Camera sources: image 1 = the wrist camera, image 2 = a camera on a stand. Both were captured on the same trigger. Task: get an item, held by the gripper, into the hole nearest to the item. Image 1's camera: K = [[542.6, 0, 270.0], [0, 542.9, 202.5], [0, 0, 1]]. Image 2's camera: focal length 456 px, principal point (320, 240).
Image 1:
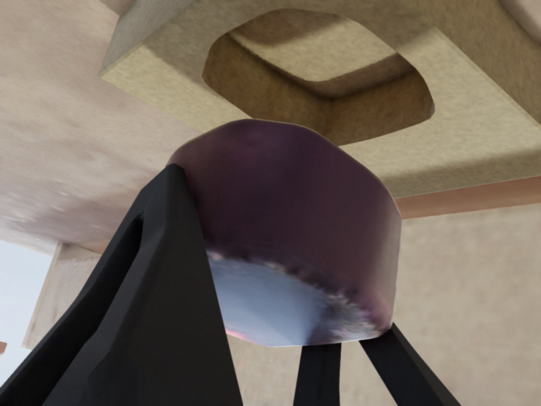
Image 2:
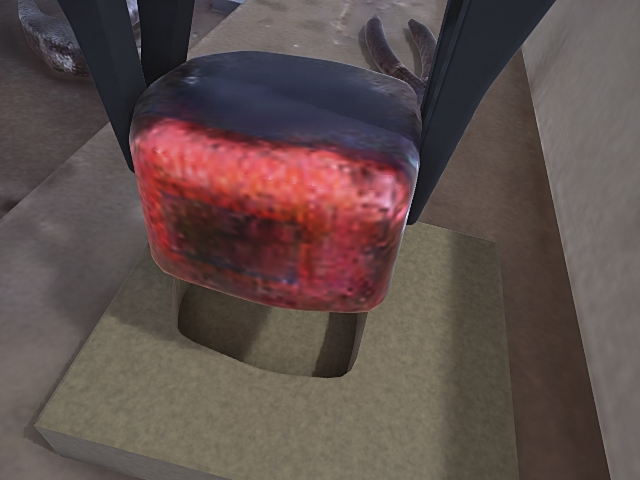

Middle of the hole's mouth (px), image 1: (313, 93)
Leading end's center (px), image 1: (279, 194)
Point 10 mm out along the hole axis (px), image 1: (306, 122)
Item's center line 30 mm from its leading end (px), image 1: (257, 290)
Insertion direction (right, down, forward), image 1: [0.21, -0.92, 0.32]
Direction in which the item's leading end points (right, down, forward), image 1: [0.20, -0.85, 0.48]
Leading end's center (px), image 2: (284, 227)
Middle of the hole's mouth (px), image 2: (278, 281)
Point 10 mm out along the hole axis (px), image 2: (281, 263)
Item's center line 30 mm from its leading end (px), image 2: (288, 122)
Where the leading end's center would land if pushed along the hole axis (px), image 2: (274, 295)
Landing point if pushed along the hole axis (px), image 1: (300, 98)
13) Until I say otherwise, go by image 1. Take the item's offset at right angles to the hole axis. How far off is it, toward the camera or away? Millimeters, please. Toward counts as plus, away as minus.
-4.4 mm
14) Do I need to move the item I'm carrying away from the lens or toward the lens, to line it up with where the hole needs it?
I need to move it toward the lens.
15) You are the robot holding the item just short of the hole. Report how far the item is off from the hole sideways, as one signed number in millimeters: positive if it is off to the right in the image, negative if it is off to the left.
-3.4 mm
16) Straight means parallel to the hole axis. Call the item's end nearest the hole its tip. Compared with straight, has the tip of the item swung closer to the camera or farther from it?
farther
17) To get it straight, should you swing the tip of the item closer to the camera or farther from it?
closer
